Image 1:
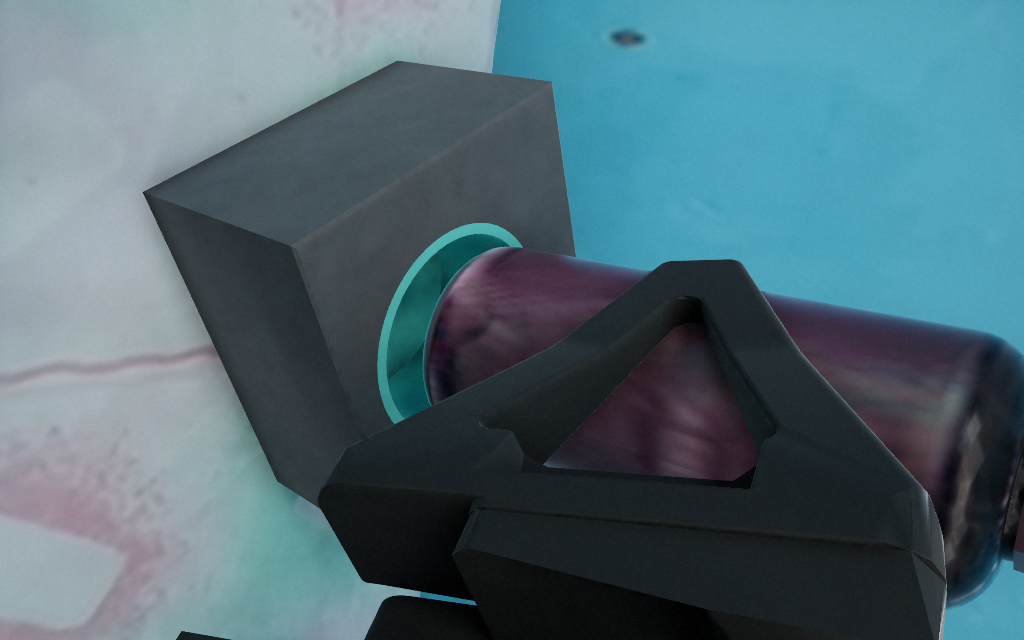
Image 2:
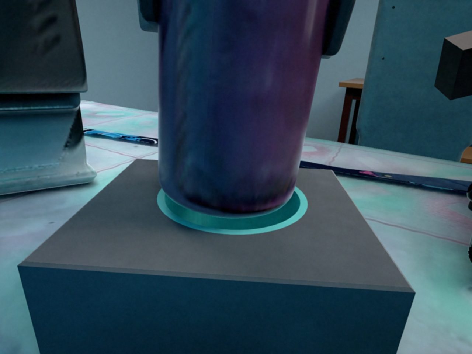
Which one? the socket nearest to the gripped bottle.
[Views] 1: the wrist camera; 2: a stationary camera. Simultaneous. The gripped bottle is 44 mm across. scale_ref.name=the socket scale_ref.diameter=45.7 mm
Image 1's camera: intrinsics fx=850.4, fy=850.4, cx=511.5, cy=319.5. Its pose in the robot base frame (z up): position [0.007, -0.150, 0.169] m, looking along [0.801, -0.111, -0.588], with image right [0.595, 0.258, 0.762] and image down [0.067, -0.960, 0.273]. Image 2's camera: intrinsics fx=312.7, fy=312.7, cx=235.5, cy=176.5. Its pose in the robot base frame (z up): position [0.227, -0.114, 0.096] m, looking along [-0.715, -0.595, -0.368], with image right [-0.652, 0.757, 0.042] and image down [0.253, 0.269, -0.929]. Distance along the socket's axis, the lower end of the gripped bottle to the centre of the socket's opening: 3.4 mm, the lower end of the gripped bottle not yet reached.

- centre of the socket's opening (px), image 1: (463, 334)
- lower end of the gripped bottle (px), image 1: (483, 341)
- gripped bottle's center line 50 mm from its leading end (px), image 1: (686, 396)
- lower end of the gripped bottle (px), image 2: (226, 188)
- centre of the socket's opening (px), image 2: (232, 194)
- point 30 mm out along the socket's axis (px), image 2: (236, 106)
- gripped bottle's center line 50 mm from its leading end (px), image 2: (243, 21)
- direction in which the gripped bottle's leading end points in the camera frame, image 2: [-0.10, 0.90, 0.42]
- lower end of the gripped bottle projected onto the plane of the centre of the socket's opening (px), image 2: (225, 197)
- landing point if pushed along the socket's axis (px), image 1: (472, 337)
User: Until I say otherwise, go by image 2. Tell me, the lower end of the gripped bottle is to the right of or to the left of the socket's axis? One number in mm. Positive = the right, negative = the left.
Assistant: -2.4
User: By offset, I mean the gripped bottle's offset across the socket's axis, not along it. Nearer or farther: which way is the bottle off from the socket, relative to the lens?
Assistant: Nearer
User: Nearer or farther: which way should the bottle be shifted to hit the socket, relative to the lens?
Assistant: Farther
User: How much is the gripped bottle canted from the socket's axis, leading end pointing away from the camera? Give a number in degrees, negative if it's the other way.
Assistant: +3
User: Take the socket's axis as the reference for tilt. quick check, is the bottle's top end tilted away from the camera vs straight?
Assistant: no
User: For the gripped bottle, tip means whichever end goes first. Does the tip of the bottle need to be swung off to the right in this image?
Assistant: Yes.
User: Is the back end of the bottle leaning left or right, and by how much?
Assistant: Right, 4°
